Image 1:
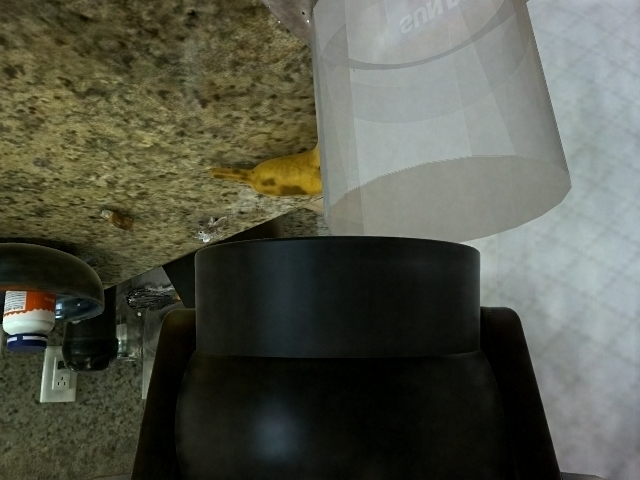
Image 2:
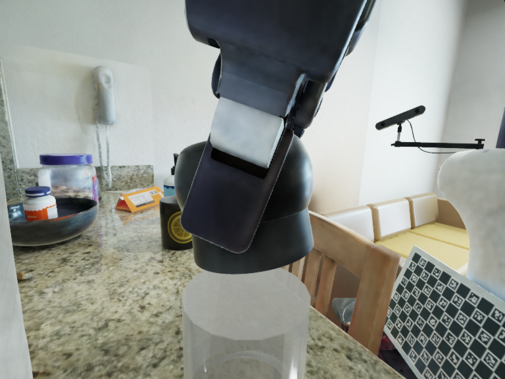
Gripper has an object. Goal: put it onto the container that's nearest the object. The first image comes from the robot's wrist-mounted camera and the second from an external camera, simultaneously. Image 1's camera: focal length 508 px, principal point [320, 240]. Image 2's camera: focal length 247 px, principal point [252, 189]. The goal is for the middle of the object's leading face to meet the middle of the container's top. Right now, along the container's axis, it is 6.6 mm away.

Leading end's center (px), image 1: [336, 256]
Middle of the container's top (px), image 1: [442, 212]
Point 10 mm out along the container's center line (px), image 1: [451, 266]
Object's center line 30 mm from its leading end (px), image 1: [337, 437]
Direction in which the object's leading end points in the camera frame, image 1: [0.00, -0.99, 0.15]
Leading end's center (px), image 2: [253, 248]
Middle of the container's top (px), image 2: [247, 290]
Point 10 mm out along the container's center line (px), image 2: [247, 263]
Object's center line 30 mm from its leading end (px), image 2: [243, 174]
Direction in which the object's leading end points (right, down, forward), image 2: [0.14, 0.99, 0.09]
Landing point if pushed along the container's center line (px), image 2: [253, 262]
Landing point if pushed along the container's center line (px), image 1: [333, 221]
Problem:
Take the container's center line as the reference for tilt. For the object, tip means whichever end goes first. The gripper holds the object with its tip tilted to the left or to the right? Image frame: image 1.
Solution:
The tip is tilted to the right.
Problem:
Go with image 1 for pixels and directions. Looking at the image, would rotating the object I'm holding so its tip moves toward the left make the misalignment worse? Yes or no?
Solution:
No
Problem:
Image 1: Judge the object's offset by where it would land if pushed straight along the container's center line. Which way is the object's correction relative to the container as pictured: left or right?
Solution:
Right
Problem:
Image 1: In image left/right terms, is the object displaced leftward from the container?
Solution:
Yes
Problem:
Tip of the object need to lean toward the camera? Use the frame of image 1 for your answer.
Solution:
No
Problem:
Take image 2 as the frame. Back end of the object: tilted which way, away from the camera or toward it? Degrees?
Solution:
Away from the camera, 5°
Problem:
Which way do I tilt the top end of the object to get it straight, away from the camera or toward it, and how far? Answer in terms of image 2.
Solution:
Toward the camera, 5 degrees
